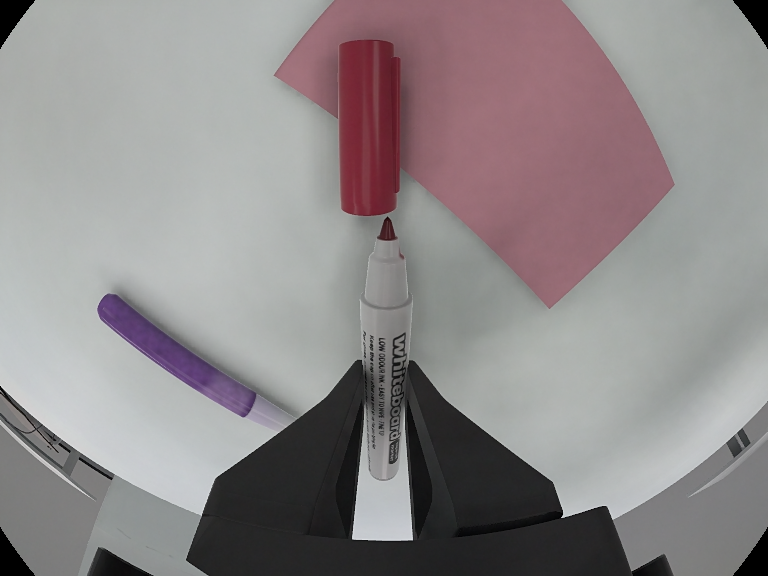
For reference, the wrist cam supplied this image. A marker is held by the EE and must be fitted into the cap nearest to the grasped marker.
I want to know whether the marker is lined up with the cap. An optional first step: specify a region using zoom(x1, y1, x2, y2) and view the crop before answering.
zoom(290, 160, 440, 310)
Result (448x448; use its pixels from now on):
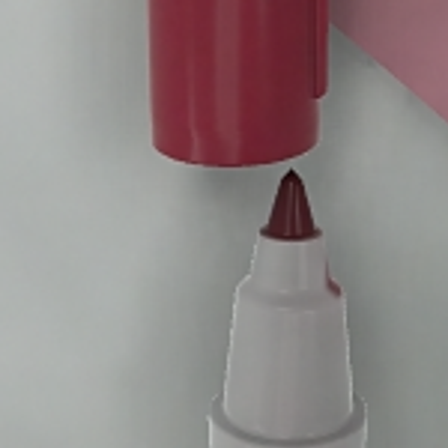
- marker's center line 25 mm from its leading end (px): [287, 406]
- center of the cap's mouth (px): [235, 138]
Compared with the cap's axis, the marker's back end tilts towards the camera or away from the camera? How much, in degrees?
towards, 6.6°
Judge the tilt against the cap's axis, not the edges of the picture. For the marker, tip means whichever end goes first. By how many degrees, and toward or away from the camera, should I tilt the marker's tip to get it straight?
6.6 degrees, toward the camera.
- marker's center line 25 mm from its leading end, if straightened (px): [291, 392]
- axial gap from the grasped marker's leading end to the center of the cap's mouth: 2.5 mm
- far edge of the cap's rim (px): [237, 116]
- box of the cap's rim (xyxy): [161, 117, 309, 164]
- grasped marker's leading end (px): [291, 168]
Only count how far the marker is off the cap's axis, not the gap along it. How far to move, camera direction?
1.3 mm away from the camera.
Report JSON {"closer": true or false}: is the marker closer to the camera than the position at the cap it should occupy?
{"closer": true}
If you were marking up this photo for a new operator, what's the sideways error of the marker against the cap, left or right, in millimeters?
Right, 5.1 mm
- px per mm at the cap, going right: 10.8
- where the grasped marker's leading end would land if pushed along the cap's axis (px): [291, 142]
